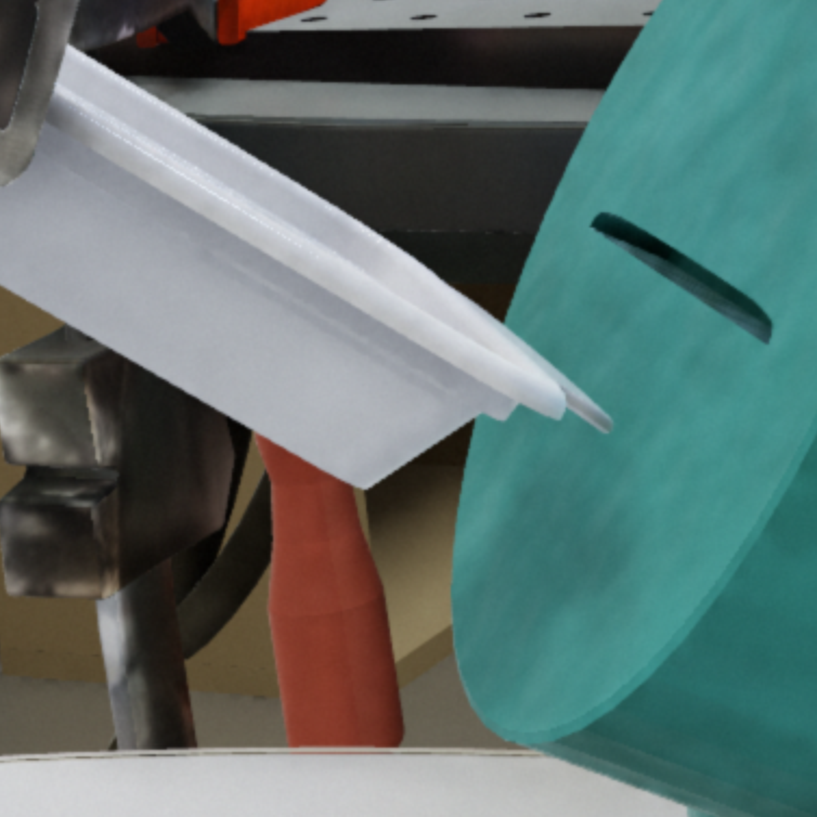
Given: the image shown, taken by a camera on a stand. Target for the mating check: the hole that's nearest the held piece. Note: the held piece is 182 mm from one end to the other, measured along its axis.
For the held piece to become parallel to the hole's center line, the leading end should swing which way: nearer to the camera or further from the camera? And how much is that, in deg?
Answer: 0 degrees
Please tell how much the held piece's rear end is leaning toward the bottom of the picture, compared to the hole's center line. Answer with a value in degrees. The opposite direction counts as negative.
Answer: -8
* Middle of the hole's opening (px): (676, 267)
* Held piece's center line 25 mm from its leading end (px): (401, 287)
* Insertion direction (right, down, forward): [0.86, 0.39, 0.33]
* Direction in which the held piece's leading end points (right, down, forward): [0.79, 0.52, 0.32]
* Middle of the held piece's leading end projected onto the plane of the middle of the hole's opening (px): (611, 405)
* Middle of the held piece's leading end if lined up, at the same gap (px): (634, 249)
